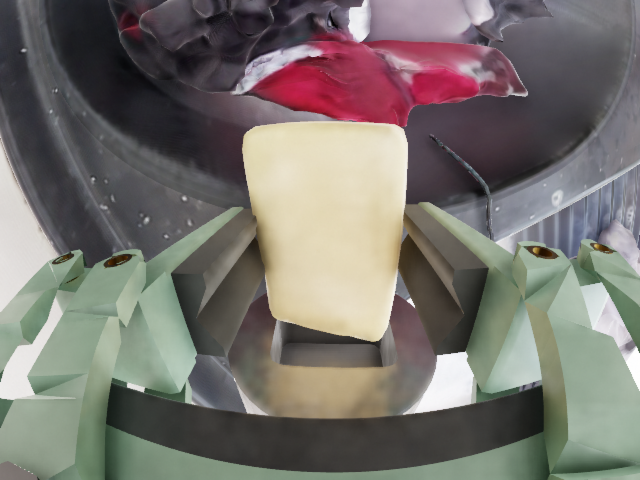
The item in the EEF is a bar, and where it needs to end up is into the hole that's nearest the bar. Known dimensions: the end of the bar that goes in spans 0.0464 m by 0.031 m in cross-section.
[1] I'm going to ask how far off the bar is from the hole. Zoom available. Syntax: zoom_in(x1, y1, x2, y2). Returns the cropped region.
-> zoom_in(140, 20, 500, 380)
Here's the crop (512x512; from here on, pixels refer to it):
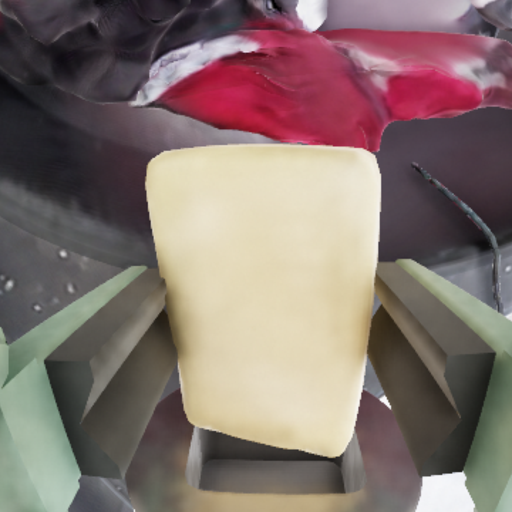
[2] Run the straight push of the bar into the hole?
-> Not yet. Swing the bar's back end 3.0° right, pivoting on its leading end. Roll it 18.6° counterclockwise, as seen from its back end. Shift the bar 9.9 mm toward the camera. Then push it straight in.
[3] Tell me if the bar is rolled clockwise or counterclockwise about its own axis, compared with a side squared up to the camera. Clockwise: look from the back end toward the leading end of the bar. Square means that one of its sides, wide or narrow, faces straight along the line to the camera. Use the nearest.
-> Clockwise
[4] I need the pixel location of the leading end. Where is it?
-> [276, 414]
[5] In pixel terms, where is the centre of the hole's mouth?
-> [275, 448]
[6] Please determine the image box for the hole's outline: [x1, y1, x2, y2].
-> [180, 408, 370, 492]
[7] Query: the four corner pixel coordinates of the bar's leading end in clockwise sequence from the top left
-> [227, 375], [356, 398], [340, 463], [188, 428]
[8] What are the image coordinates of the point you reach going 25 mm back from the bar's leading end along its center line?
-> [275, 339]
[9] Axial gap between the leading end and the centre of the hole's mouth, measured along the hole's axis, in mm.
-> 3.9 mm
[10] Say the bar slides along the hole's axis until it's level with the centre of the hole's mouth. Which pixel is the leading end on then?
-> [275, 424]
